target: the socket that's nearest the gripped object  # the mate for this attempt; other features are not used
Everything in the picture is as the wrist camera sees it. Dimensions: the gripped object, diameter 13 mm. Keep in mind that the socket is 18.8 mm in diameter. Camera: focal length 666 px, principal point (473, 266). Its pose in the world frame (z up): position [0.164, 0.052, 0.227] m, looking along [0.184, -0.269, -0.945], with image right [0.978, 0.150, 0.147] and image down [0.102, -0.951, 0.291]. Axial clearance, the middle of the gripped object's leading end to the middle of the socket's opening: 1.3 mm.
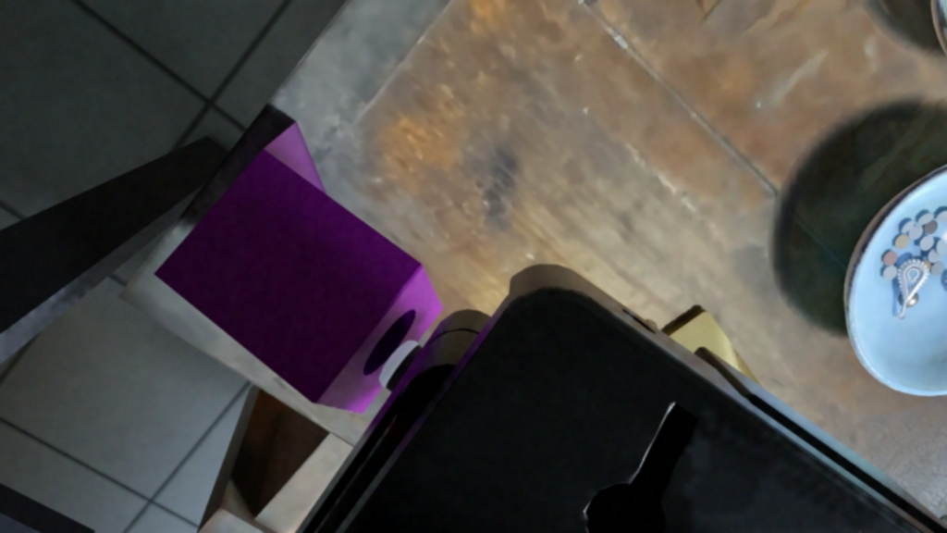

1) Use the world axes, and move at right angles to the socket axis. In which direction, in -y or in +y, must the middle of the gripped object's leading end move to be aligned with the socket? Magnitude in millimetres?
4.3 mm +y
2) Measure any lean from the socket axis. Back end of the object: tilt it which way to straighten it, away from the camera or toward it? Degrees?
Toward the camera, 4°
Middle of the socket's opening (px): (390, 342)
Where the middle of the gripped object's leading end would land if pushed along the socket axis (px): (386, 354)
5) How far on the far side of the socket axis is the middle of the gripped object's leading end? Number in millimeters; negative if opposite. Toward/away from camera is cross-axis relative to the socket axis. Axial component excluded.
4.6
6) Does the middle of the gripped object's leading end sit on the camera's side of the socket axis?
No
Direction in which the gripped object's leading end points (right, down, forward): [-0.80, -0.59, 0.13]
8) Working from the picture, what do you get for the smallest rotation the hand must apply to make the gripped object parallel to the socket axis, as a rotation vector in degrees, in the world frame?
[-2, -3, 1]
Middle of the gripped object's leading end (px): (391, 357)
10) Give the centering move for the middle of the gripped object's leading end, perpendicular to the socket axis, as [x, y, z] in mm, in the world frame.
[0.2, 4.3, 3.0]
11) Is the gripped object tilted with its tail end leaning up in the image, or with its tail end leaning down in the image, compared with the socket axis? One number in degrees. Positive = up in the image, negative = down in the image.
0
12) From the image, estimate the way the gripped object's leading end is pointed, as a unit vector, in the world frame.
[-0.82, 0.40, -0.41]
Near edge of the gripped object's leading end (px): (387, 355)
